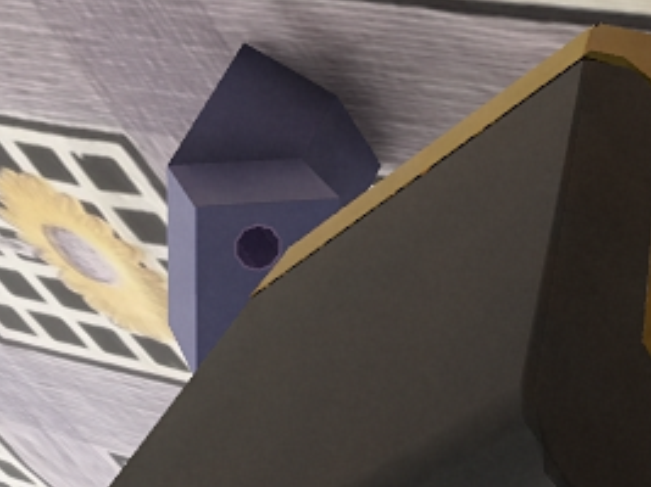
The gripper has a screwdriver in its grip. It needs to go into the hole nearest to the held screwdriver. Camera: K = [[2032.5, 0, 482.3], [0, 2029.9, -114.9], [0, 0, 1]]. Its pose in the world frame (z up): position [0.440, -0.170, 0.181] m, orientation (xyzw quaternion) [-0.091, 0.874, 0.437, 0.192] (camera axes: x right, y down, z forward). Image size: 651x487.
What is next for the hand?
Swing the screwdriver's tail end 3 degrees to the left and 11 degrees toward the bottom of the picture, pivoting on its leading end. Move the screwdriver 2.7 mm to the left and 2.9 mm toward the bottom of the picture. Then guide it straight in.
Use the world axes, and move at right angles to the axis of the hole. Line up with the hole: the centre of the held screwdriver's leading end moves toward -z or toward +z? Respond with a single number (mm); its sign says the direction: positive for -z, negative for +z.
-3.6
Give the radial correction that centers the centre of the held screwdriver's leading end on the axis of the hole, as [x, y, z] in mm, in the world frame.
[1.3, 1.3, 3.6]
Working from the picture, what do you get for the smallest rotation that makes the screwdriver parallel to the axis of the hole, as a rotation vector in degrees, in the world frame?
[-10, 5, -4]
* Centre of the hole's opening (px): [258, 247]
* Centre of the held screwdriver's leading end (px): [292, 253]
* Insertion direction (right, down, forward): [-0.29, -0.07, 0.96]
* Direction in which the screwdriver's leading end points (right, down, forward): [-0.33, 0.13, 0.94]
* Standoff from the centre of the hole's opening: 16.7 mm
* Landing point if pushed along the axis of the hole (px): [273, 229]
